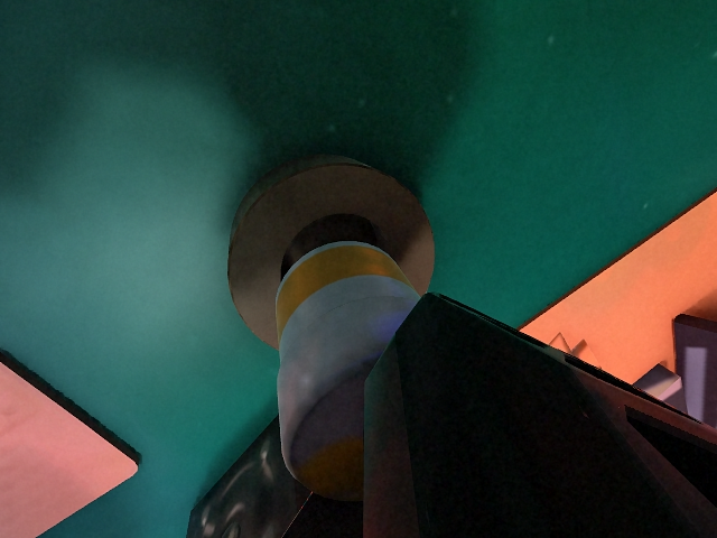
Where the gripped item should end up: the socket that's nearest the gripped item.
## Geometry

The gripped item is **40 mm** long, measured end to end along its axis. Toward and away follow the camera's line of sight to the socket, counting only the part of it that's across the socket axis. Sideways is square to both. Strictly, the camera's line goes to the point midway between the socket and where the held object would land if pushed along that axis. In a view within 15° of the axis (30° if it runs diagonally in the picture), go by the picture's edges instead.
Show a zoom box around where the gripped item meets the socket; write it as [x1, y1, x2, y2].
[220, 140, 460, 380]
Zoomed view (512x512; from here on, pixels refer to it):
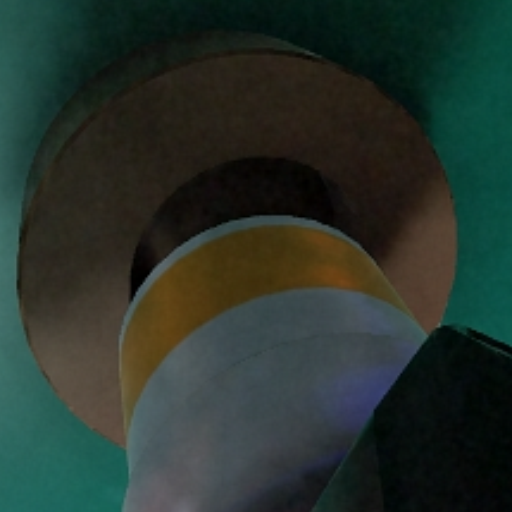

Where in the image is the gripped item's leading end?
[257, 337]

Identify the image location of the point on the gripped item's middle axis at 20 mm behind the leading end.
[300, 457]

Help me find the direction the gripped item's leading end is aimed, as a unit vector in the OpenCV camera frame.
[-0.24, -0.48, 0.84]

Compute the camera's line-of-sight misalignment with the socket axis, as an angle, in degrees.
26°

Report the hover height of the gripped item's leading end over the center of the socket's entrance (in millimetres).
14.8 mm

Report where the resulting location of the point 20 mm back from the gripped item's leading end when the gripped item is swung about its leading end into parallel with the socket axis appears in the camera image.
[308, 435]

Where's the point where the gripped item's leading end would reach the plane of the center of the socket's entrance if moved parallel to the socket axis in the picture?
[230, 286]

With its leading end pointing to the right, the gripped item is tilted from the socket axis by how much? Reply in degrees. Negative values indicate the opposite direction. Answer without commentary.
5

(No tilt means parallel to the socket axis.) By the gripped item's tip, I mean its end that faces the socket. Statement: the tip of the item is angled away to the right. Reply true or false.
true

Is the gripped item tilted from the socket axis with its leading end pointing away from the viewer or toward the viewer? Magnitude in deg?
Toward, 5°

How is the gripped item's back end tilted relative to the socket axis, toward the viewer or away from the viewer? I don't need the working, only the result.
Away

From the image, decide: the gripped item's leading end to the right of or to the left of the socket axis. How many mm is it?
Left, 3.0 mm

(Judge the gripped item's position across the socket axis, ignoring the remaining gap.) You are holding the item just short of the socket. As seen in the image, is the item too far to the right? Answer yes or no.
No
